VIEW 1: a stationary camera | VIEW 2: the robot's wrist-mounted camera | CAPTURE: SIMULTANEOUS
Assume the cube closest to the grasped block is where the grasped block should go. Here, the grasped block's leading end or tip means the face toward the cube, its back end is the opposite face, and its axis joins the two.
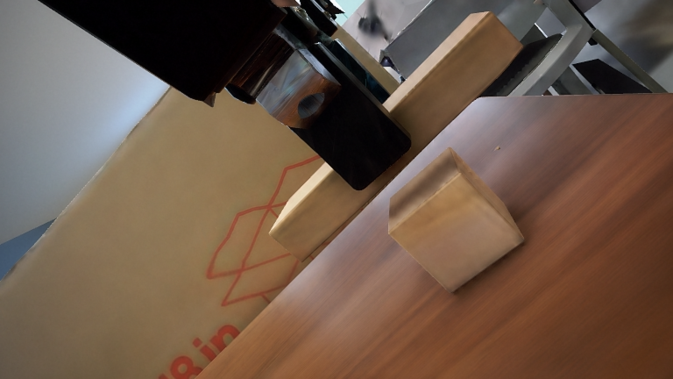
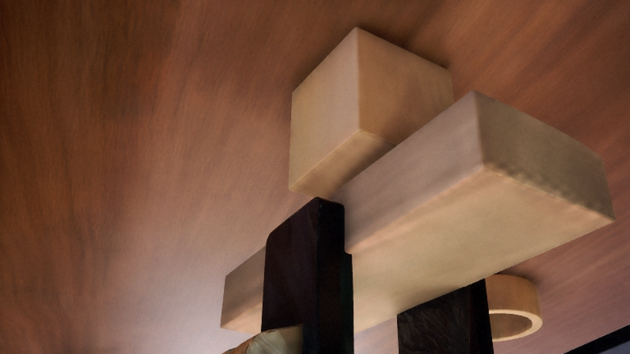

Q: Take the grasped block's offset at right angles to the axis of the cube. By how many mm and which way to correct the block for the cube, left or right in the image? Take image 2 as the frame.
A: 1 mm left
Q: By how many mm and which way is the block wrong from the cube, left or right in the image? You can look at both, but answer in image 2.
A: 1 mm right
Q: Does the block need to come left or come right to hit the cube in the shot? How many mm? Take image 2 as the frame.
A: Left, 1 mm
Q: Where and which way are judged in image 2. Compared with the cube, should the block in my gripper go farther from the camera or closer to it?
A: It should go farther from the camera.
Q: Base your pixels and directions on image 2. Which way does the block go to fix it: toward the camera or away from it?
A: Away from the camera, 3 mm.
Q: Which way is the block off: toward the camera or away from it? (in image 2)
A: Toward the camera, 3 mm.
